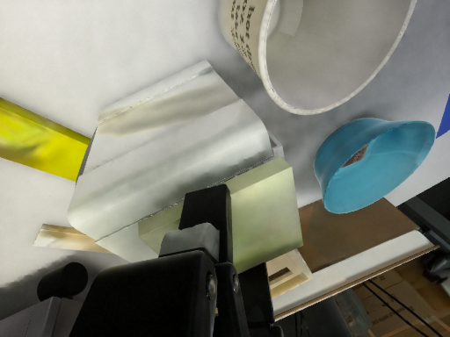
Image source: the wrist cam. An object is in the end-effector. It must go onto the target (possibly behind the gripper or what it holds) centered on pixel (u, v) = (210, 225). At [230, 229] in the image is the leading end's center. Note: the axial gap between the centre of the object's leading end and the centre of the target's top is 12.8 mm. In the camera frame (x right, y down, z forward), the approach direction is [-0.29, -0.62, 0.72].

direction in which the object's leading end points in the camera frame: [-0.25, -0.58, 0.78]
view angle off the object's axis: 55°
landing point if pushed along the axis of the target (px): [224, 212]
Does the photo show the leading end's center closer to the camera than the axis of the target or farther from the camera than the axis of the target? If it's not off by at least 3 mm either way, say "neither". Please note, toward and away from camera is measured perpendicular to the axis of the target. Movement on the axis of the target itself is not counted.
closer
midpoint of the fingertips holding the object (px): [233, 220]
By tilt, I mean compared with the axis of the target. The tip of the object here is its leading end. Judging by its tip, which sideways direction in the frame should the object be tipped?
Left
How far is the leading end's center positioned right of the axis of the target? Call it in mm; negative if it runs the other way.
11
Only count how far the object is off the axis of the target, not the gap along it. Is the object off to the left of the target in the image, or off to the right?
It's off to the right.
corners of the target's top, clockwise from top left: [87, 239], [283, 146], [295, 216], [161, 279]
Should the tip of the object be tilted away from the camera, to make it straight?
No
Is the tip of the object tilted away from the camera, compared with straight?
Yes
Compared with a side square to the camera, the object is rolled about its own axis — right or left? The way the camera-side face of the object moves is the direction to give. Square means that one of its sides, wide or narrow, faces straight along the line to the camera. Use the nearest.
left
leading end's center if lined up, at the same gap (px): [215, 242]
